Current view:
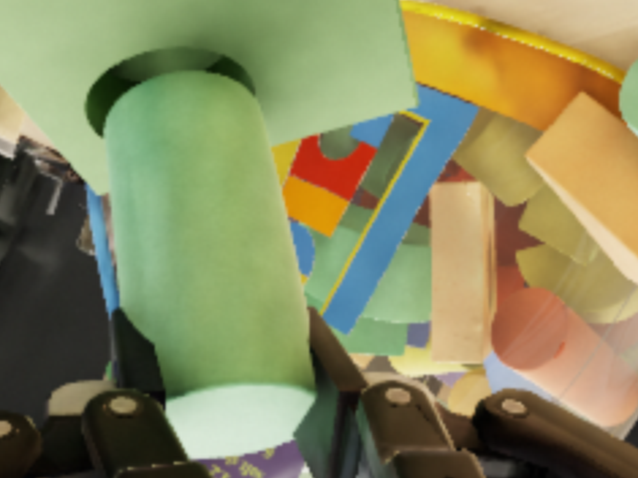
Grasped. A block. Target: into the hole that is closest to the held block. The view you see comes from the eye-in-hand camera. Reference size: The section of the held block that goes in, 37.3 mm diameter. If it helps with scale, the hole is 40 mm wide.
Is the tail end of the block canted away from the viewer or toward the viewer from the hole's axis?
Toward

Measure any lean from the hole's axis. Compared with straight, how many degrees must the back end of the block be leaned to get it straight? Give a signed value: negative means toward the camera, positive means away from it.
+5°

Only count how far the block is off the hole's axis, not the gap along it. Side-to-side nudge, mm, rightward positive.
-2.2 mm
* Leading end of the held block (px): (183, 126)
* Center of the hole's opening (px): (170, 104)
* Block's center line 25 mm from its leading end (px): (196, 213)
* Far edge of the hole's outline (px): (177, 152)
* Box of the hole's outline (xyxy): [85, 47, 255, 154]
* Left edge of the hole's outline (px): (85, 116)

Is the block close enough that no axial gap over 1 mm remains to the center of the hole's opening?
No
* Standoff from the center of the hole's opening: 0.0050 m
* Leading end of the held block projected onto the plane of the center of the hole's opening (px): (180, 109)
